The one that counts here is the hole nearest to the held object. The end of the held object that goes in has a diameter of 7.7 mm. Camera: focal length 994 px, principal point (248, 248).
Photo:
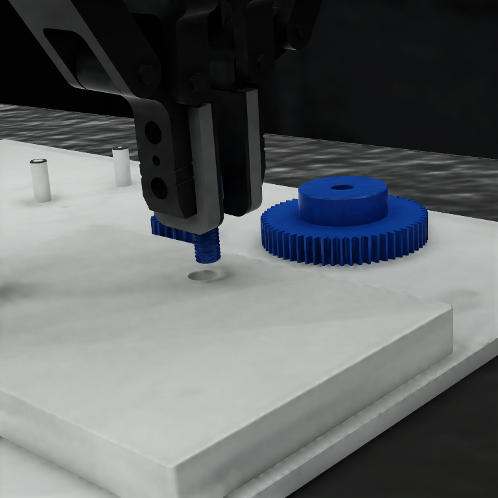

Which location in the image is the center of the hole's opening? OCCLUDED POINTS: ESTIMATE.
(203, 274)

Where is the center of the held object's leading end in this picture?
(208, 258)

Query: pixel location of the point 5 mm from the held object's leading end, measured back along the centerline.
(206, 243)

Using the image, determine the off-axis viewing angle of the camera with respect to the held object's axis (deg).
65.9 deg

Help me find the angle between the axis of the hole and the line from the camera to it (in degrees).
70.7 deg

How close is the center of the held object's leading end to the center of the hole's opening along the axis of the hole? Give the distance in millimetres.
4.3 mm

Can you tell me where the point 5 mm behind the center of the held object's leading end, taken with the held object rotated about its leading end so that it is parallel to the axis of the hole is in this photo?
(206, 242)

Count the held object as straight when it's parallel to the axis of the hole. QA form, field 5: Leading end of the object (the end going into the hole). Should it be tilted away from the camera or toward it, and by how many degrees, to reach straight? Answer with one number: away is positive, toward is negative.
-5.7°

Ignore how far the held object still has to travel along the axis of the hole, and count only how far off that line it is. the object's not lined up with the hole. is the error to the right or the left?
to the right

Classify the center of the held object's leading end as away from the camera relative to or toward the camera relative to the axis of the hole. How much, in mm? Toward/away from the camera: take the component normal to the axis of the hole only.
Away, 2.1 mm

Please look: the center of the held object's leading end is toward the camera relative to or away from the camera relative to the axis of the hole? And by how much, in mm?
Away, 2.1 mm
